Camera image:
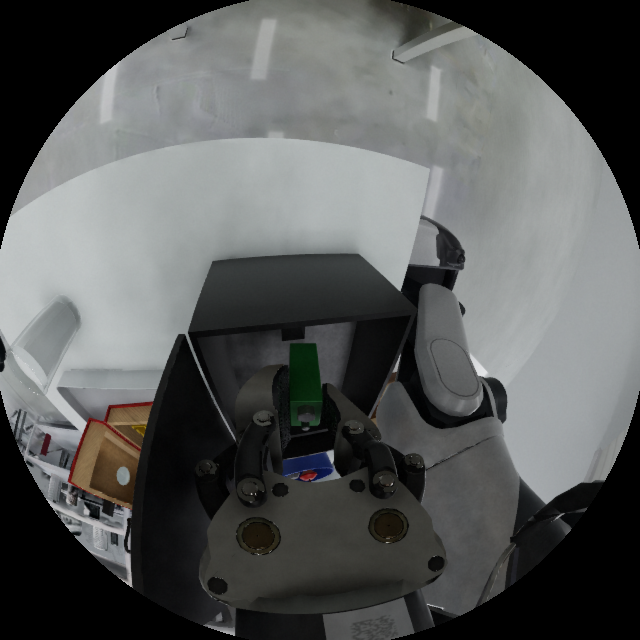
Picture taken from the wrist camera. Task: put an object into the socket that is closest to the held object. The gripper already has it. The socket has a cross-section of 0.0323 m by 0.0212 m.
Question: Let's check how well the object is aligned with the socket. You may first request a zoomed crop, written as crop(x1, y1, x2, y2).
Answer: crop(230, 290, 420, 480)
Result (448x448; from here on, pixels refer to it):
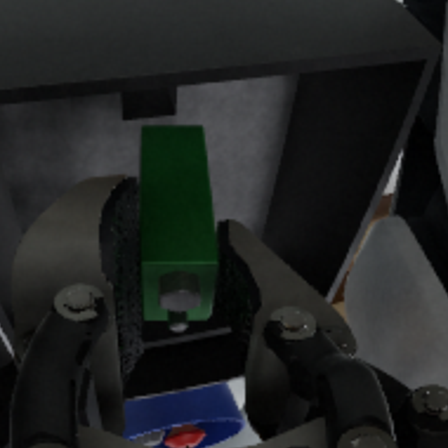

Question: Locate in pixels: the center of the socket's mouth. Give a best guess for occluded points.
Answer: (149, 85)

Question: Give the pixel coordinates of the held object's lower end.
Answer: (170, 158)

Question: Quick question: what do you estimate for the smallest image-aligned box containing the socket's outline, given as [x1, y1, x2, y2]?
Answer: [119, 45, 179, 121]

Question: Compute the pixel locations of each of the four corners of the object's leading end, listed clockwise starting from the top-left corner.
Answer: (140, 122), (204, 122), (198, 189), (141, 189)

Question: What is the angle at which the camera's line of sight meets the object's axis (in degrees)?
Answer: 45

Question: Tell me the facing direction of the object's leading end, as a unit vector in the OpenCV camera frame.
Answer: [-0.09, -0.58, 0.81]

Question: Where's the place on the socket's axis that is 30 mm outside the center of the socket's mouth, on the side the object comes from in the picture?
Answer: (165, 141)

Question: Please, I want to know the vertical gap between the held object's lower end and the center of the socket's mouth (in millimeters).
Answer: 35.8

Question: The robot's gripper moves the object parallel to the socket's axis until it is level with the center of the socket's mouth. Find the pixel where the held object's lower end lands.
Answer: (151, 88)

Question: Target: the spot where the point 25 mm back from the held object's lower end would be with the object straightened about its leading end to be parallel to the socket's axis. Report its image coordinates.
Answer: (189, 219)

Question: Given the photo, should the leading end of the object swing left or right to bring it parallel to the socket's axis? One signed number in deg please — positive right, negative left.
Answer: -10

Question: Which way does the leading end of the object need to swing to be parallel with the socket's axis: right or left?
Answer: Left

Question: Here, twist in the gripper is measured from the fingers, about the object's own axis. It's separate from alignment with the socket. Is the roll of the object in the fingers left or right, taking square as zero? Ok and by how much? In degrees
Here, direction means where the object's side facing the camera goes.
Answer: 0°

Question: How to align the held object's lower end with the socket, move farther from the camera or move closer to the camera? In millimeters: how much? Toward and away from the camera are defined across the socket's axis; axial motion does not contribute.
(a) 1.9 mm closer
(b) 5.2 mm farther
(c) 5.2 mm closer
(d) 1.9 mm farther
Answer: a
